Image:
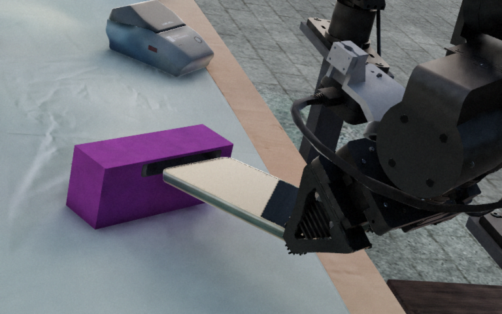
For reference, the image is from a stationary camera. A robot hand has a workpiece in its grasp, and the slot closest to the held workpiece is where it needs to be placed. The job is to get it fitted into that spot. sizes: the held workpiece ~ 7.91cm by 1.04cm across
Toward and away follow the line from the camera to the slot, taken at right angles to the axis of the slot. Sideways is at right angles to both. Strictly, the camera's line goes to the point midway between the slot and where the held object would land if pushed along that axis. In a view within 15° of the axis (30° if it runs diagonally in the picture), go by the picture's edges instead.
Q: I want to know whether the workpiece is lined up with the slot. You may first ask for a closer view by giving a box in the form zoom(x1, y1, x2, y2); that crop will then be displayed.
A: zoom(100, 70, 320, 290)
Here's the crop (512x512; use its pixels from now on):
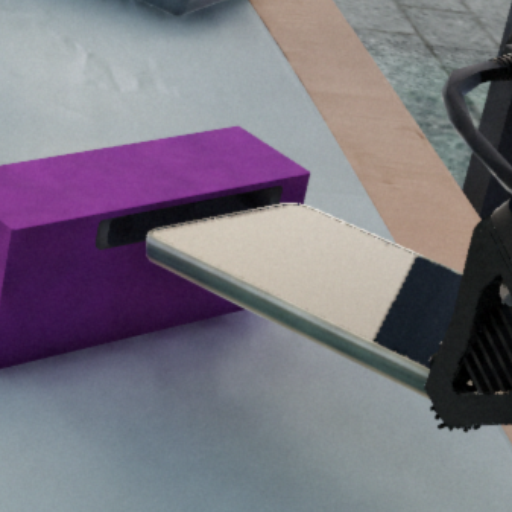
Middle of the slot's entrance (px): (191, 217)
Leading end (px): (218, 226)
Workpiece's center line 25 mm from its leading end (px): (262, 247)
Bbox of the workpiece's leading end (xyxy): [143, 201, 288, 254]
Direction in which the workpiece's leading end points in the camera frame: [-0.69, -0.29, 0.66]
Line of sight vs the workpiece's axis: 45.7°
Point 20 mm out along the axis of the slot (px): (225, 240)
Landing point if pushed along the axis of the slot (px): (201, 215)
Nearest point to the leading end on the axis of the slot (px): (208, 228)
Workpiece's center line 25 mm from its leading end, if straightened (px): (261, 256)
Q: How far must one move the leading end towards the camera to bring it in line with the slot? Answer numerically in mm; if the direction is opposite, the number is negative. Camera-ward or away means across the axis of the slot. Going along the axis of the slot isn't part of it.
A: +3.8
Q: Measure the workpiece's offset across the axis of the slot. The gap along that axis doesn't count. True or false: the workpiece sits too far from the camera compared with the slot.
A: True
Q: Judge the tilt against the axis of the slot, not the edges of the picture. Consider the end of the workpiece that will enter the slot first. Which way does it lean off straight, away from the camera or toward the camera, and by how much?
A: Away from the camera, 5.1°
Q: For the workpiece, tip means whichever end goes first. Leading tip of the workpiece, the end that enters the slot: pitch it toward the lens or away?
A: Toward the lens
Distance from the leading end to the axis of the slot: 4.6 mm
